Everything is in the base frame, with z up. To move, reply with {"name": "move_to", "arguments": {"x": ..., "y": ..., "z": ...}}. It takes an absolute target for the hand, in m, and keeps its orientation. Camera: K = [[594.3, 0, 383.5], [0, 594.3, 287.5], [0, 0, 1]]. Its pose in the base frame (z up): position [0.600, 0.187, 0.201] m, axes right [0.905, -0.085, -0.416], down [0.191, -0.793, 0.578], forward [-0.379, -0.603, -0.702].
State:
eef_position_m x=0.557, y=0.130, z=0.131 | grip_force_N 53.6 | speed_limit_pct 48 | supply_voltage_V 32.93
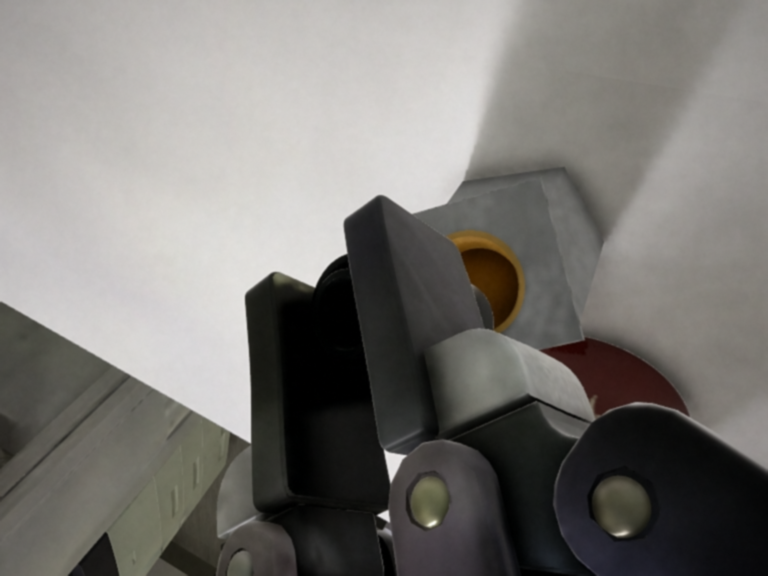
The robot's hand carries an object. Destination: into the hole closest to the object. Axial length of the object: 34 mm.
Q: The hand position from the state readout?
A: x=0.557, y=0.130, z=0.131
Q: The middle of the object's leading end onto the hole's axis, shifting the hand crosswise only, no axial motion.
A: {"name": "move_to", "arguments": {"x": 0.555, "y": 0.137, "z": 0.126}}
